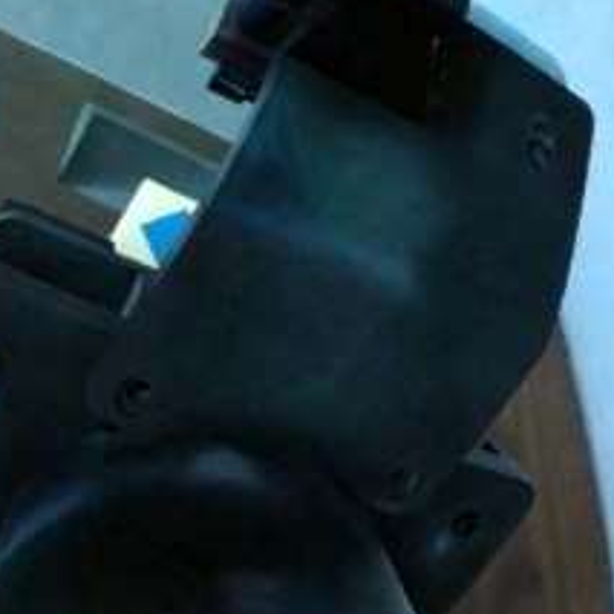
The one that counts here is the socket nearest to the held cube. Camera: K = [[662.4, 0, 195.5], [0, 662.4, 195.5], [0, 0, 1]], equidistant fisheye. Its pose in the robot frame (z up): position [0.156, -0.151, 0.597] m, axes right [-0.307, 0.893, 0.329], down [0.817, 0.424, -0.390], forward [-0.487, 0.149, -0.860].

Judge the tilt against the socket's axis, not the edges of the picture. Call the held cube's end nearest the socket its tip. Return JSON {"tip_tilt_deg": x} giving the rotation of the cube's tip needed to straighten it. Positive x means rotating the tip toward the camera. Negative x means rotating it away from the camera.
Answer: {"tip_tilt_deg": -2}
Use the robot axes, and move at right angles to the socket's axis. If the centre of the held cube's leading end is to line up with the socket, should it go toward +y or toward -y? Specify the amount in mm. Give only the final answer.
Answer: 21.7 mm -y
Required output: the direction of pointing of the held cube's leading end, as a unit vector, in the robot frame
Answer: [-1.00, 0.00, 0.03]
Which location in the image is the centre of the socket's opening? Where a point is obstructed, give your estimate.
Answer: (147, 183)
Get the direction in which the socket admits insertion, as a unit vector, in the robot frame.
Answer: [-1.00, 0.01, 0.00]
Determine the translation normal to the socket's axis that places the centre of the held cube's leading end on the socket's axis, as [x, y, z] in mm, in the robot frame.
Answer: [-0.2, -21.7, -4.9]
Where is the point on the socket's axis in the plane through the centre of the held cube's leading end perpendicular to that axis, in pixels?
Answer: (130, 221)
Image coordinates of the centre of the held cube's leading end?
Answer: (205, 248)
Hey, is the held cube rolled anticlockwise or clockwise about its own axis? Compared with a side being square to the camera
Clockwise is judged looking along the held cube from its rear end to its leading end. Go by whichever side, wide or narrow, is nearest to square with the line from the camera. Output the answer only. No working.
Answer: clockwise
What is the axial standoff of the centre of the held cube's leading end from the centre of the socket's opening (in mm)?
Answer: 13.5
